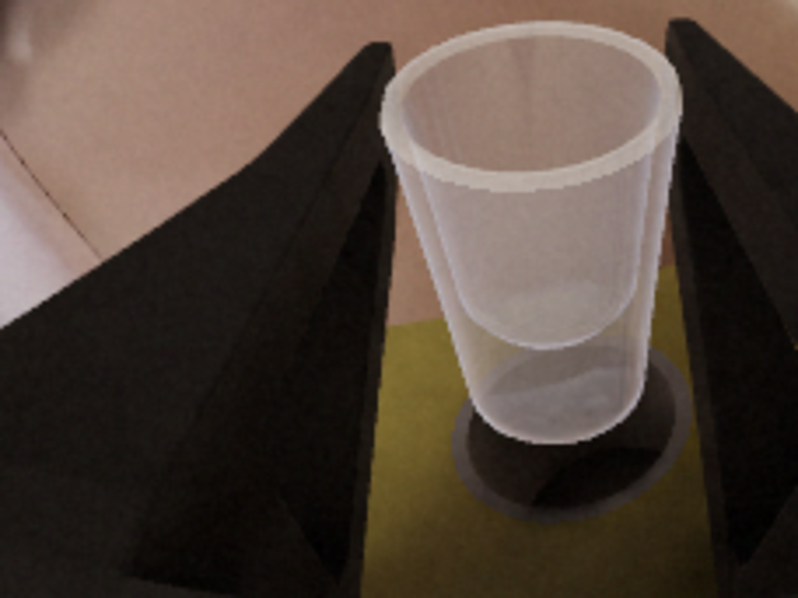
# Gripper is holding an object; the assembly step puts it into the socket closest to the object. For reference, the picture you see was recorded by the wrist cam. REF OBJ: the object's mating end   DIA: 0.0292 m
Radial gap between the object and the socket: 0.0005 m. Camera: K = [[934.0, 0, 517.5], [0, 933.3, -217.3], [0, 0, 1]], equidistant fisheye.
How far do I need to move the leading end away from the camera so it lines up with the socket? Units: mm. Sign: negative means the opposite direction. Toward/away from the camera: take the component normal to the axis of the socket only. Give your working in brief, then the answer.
Leading end at [556, 381], socket at [569, 422]
Gap along the axis ≈ 5.7 mm
Pushed straight in, it lands at [566, 403]
Its miss has a component of 18.5 px farther from the camera
Scale that way ≈ 5.15 px/mm
Offset = 18.5 / 5.15 = 3.6 mm
Answer: -3.6
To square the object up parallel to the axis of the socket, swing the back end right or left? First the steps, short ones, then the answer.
Leading end at [556, 381]
50 mm back along its center line: [530, 96]
If it were straight, that would be at [443, 112]
The difference has a component of 85.9 px right
At about 8.91 px/mm, that's 85.9 / 8.91 = 9.6 mm
Its back end leans asin(9.6 / 50) = 11° that way, so its leading end points left
Answer: Left
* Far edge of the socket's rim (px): [539, 354]
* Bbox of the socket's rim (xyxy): [466, 345, 675, 509]
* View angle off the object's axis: 40°
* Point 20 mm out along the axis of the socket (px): [531, 338]
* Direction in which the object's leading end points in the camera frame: [0.08, 0.97, 0.23]
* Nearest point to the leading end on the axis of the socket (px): [559, 400]
